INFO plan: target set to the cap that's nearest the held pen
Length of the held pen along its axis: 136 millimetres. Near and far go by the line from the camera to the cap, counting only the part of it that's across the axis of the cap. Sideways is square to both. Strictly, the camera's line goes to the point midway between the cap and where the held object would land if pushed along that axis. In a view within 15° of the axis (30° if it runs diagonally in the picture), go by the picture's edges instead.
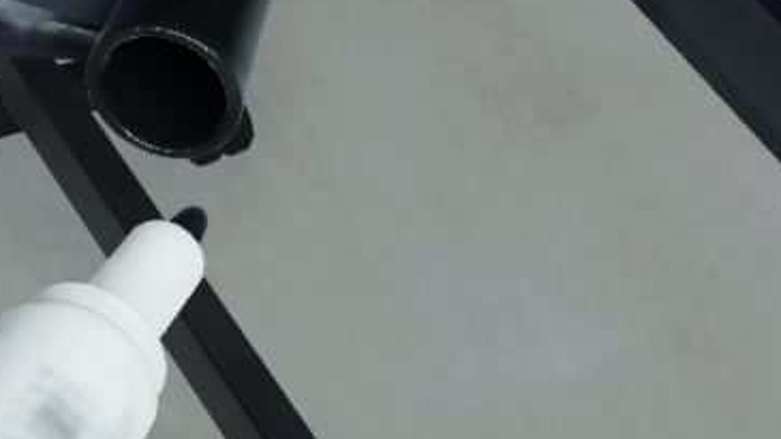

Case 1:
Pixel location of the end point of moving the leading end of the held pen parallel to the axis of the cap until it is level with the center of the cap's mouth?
[209, 184]

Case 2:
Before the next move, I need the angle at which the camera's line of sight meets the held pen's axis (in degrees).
39

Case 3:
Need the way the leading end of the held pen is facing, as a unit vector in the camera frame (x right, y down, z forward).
[0.27, -0.65, 0.71]

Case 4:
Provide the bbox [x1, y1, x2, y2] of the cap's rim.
[98, 38, 226, 149]

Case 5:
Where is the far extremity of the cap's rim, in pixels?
[146, 143]

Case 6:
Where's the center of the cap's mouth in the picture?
[162, 95]

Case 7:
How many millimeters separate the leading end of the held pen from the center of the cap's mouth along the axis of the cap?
4.1 mm

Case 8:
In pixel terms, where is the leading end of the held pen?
[199, 212]

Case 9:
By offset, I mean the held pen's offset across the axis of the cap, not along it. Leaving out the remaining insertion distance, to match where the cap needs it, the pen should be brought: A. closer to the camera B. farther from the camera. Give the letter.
A

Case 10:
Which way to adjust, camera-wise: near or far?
Near.

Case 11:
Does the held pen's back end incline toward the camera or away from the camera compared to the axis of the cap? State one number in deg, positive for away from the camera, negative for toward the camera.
-5

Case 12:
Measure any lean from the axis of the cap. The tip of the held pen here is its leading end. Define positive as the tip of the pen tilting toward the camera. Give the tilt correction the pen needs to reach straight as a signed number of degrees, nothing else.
5

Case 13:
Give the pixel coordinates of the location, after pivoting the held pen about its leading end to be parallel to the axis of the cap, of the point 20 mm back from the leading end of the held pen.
[149, 362]

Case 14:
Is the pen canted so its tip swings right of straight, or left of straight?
Right

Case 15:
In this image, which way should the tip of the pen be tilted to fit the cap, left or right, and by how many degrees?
Left, 12 degrees

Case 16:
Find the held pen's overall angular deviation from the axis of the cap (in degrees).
13
